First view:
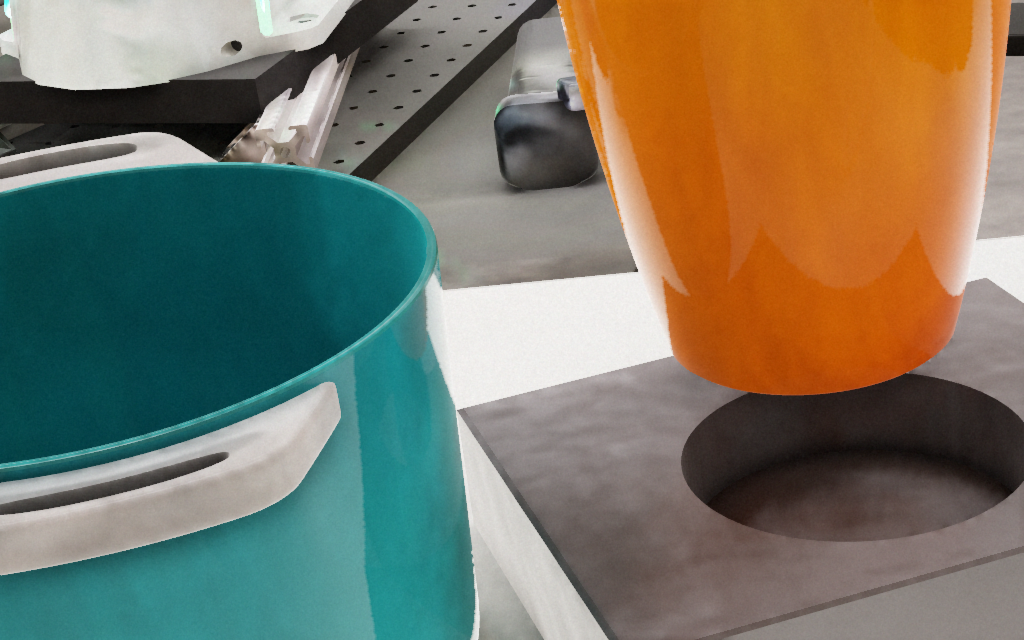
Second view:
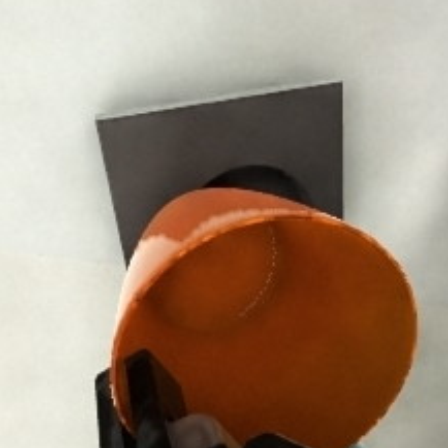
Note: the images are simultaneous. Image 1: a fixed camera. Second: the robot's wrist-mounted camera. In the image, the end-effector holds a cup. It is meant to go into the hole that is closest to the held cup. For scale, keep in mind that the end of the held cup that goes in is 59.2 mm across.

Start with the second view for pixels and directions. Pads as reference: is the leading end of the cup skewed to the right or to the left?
Left
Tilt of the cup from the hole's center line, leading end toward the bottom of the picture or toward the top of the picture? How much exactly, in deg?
Up, 1°
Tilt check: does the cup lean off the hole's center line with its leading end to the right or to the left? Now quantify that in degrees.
0°
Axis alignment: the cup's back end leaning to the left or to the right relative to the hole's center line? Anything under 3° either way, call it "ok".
ok
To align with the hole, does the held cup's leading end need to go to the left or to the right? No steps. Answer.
Right
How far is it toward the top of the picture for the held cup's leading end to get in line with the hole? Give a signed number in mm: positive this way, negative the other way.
1
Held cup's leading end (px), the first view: (810, 332)
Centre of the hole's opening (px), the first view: (854, 449)
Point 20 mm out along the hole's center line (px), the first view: (848, 346)
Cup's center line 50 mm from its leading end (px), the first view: (789, 68)
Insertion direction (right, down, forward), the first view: [0.12, 0.90, 0.41]
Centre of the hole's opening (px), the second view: (250, 238)
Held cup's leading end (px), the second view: (207, 254)
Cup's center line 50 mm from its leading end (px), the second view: (241, 313)
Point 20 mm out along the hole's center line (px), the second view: (264, 255)
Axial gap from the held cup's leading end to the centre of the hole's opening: 14 mm
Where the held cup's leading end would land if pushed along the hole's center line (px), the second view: (200, 242)
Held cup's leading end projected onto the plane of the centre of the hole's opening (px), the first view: (815, 398)
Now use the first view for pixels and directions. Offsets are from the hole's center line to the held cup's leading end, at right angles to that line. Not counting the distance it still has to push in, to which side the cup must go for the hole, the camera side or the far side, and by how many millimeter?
To the camera side, 20 mm.
